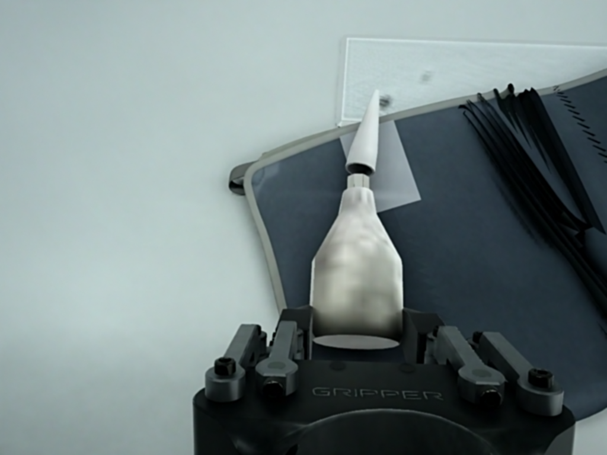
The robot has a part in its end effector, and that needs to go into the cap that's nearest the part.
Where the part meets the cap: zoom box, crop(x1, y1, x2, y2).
crop(300, 110, 420, 230)
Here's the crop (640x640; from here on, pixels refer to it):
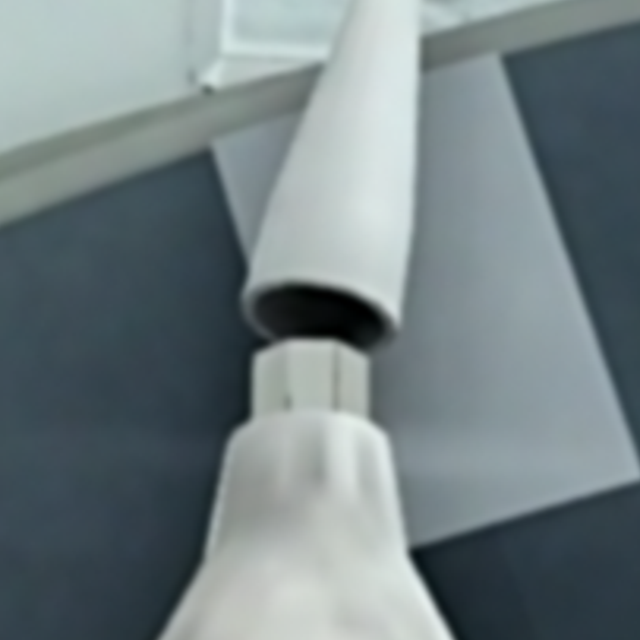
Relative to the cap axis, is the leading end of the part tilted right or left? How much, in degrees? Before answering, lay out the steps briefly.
Leading end at (309, 367)
20 mm back along its center line: (307, 551)
If it were straight, that would be at (271, 550)
The difference has a component of 35.4 px right
At about 10.44 px/mm, that's 35.4 / 10.44 = 3.4 mm
Its back end leans asin(3.4 / 20) = 10° that way, so its leading end points left
=> left, 10 degrees
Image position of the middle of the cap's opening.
(318, 319)
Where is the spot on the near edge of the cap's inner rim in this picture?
(325, 287)
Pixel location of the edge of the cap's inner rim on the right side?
(385, 332)
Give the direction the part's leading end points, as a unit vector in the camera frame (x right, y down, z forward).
[0.06, -0.92, 0.38]
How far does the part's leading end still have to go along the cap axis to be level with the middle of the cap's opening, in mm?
5.0 mm
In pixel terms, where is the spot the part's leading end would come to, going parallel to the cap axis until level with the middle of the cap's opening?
(319, 322)
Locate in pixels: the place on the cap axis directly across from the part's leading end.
(308, 363)
